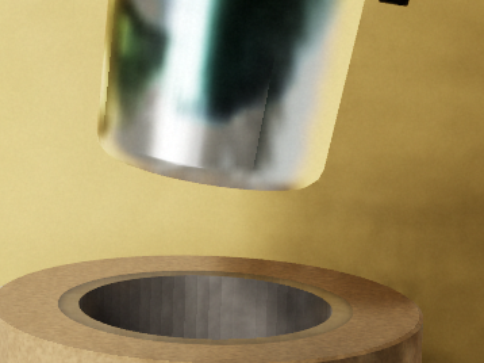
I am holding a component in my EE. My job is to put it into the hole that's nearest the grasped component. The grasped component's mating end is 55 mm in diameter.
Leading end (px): [207, 168]
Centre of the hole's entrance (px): [205, 306]
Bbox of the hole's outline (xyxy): [79, 275, 331, 339]
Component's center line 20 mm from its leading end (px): [221, 80]
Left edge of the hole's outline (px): [78, 302]
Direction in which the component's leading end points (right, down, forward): [-0.16, 0.96, 0.23]
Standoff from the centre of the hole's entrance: 32 mm
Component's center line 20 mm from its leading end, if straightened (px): [209, 80]
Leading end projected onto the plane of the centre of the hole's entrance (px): [202, 306]
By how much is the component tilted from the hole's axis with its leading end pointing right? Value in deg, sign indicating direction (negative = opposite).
-7
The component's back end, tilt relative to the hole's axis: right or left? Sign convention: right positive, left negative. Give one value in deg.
7
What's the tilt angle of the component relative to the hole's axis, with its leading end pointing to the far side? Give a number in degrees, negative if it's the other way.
-3
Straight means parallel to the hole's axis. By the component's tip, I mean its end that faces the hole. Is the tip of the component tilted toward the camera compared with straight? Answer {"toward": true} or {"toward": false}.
{"toward": true}
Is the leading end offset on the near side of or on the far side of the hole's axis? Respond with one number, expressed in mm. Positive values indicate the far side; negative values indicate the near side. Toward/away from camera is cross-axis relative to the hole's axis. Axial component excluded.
0
